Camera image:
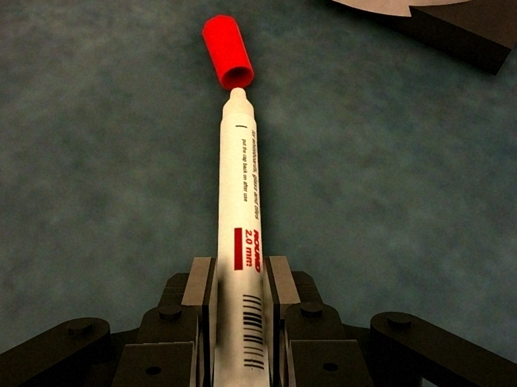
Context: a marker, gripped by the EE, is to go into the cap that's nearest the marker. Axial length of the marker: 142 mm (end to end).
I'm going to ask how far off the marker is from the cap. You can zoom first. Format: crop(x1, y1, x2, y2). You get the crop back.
crop(180, 40, 280, 140)
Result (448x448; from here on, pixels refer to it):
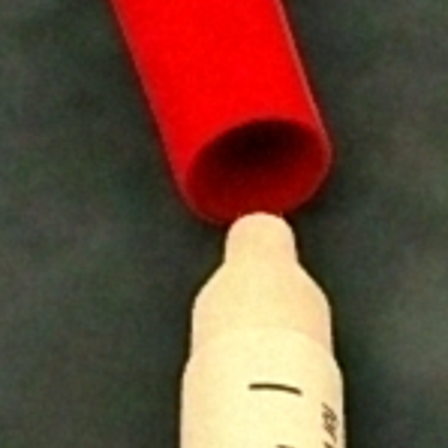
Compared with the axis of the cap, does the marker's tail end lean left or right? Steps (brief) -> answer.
Leading end at (259, 199)
20 mm back along its center line: (261, 338)
If it were straight, that would be at (313, 355)
The difference has a component of 43.4 px left
At about 10.71 px/mm, that's 43.4 / 10.71 = 4.1 mm
Its tail end leans asin(4.1 / 20) = 12° that way, so its leading end points right
Final answer: left
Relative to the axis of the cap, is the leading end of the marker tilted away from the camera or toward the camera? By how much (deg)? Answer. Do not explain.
12 deg away
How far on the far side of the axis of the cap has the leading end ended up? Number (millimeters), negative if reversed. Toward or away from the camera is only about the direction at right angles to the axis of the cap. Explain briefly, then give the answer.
Leading end at (259, 199), cap at (256, 171)
Gap along the axis ≈ 1.5 mm
Pushed straight in, it lands at (255, 188)
Its miss has a component of 15.8 px away from the camera
Scale that way ≈ 6.98 px/mm
Offset = 15.8 / 6.98 = 2.3 mm
Final answer: +2.3
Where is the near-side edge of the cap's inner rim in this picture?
(240, 125)
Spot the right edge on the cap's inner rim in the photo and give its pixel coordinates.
(321, 148)
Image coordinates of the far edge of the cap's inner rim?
(271, 214)
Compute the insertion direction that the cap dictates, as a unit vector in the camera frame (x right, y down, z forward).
[-0.27, -0.83, 0.48]
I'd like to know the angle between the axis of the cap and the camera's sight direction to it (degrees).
48
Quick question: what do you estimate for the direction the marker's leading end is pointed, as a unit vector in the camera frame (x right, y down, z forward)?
[-0.03, -0.78, 0.63]
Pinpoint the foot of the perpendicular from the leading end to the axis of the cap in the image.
(260, 182)
